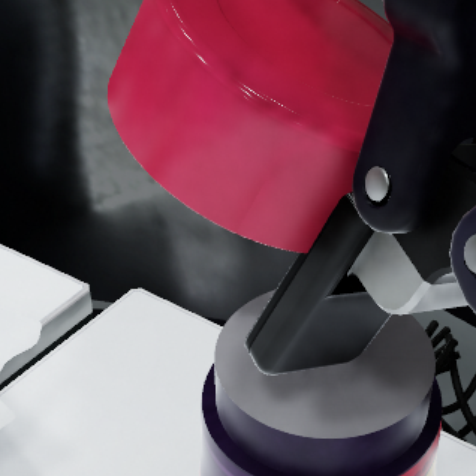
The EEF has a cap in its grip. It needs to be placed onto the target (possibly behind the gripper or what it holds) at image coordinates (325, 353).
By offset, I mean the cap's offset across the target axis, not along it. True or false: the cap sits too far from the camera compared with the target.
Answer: True

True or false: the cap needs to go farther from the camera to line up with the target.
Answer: False

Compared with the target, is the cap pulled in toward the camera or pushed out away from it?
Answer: Pushed out

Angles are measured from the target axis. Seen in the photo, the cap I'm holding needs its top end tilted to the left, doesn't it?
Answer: Yes

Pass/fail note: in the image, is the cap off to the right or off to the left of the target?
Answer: Off to the left

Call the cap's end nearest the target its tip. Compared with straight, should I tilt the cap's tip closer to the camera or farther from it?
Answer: Closer to the camera.

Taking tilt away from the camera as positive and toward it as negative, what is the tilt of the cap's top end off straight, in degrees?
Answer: -2.6°
